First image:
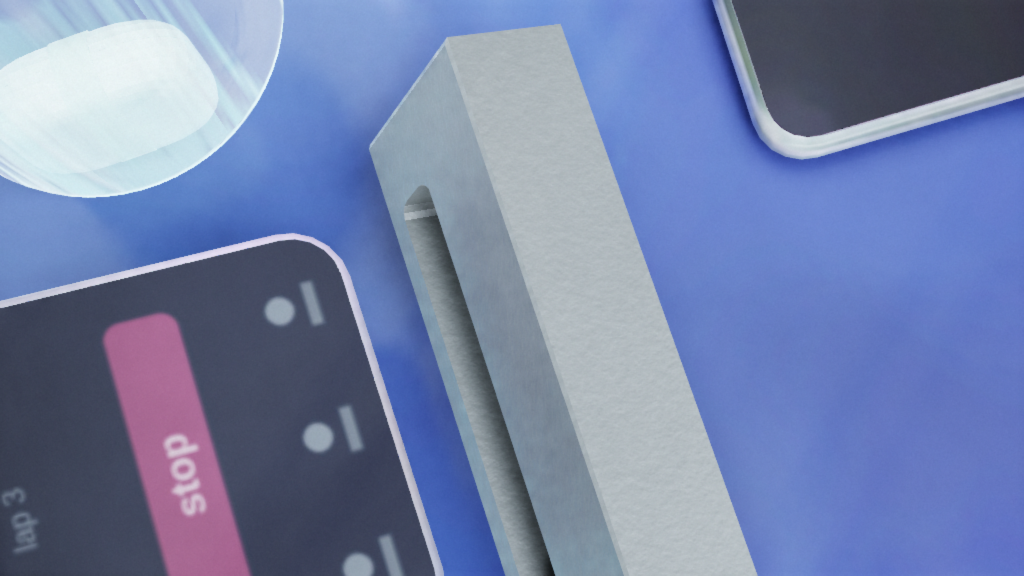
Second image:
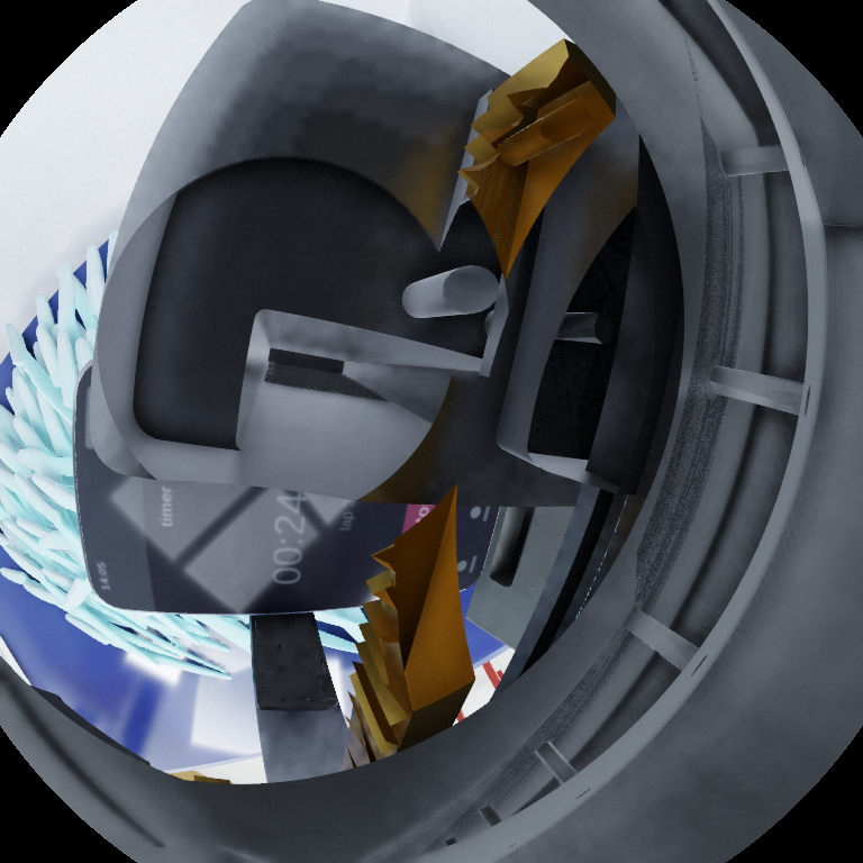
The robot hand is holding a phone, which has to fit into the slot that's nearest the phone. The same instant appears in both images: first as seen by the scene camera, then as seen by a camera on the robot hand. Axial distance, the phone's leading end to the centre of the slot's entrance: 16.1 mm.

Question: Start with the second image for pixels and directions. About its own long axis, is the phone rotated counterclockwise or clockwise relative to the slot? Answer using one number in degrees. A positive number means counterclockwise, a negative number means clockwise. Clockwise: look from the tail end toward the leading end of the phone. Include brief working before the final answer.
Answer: Across its leading end, its midline runs from (476, 574) to (513, 429)
Matched to the slot, that would run from (476, 574) to (512, 429)
So it's rolled about 0°
Answer: 0

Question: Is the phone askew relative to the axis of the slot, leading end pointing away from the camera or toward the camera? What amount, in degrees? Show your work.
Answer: If it were straight, the phone would be seen about 36° from end-on
It's seen about 46° from end-on
Its tail end leans 46 - 36 = 10° away from the camera, so its leading end points toward the camera
Answer: Toward, 10 deg

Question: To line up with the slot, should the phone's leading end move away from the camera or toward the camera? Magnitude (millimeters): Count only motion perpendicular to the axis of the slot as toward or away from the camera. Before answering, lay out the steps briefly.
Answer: The second image: leading end at (494, 506), slot at (521, 505)
The first image: leading end at (393, 422), slot at (478, 396)
Let g be the gap along the axis, d the offset away from the second image's camera, and s the offset downward in the second image
s ≈ -1.4 mm
In the second image it looks 11.3 mm out along the axis: 0.53 g + 0.85 d + 0.01 s = 11.3
In the first image it looks 16.0 mm out along the axis: 0.9 g + 0.33 d - 0.28 s = 16.0
Solving: g = 16.2 mm, d = 3.2 mm
Answer: Toward, 3.2 mm
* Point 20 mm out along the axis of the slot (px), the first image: (379, 419)
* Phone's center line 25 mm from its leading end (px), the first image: (259, 459)
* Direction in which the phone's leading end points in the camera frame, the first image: [0.93, -0.24, 0.29]
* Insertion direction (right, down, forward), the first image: [0.87, -0.17, 0.46]
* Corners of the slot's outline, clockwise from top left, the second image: (529, 413), (556, 419), (510, 589), (487, 577)
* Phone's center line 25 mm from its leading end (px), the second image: (447, 508)
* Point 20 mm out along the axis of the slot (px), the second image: (496, 509)
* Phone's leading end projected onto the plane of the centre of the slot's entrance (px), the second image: (514, 503)
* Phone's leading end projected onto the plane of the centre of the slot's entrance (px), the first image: (472, 404)
